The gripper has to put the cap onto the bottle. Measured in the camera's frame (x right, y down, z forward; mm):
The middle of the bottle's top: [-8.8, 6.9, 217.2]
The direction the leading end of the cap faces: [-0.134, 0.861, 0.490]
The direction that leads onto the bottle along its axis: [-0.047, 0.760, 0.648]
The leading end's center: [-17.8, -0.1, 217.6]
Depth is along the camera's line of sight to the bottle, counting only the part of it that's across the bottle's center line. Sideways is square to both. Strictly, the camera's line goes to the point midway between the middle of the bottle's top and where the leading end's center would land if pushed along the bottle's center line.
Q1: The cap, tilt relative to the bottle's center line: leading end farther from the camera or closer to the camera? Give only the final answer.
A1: Closer

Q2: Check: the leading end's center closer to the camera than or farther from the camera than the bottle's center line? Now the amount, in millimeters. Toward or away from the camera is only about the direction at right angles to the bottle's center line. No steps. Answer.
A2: Farther, 5.2 mm

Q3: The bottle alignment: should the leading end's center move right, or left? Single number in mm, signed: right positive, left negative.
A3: 9.0

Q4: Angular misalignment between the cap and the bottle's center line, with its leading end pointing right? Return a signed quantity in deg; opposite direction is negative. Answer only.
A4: -5
